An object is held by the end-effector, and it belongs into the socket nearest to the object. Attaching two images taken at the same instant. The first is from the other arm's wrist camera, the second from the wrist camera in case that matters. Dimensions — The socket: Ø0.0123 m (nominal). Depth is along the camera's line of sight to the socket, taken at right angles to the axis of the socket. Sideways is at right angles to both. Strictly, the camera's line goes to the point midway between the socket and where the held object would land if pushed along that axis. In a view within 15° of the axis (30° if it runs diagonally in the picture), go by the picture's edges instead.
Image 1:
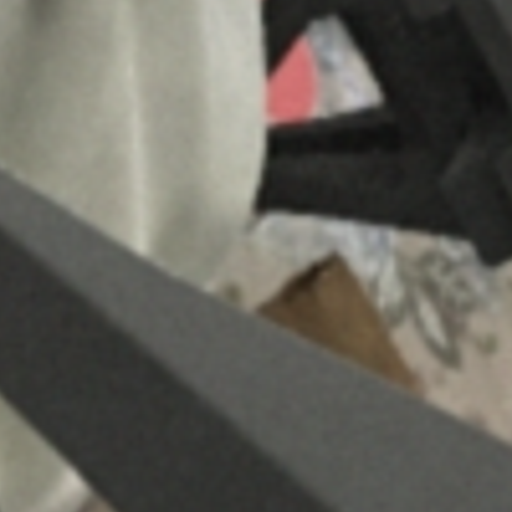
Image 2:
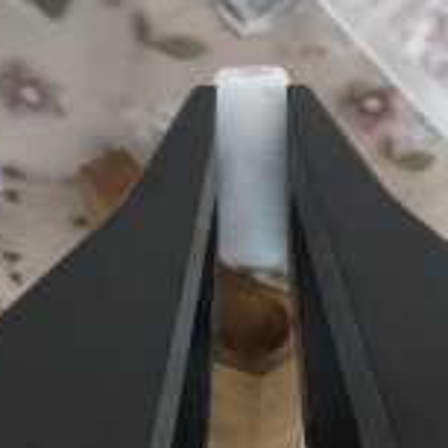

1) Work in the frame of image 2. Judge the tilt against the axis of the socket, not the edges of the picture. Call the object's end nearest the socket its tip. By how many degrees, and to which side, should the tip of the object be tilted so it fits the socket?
2° to the left
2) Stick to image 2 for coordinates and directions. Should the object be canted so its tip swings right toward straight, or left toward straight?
Left
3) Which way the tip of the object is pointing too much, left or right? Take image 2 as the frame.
It points too much to the right.
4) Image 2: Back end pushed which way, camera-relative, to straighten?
Toward the camera.
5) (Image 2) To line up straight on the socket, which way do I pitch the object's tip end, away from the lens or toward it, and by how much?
Away from the lens, 27°
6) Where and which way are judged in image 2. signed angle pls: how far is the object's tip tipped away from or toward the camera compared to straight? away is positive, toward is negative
-27°
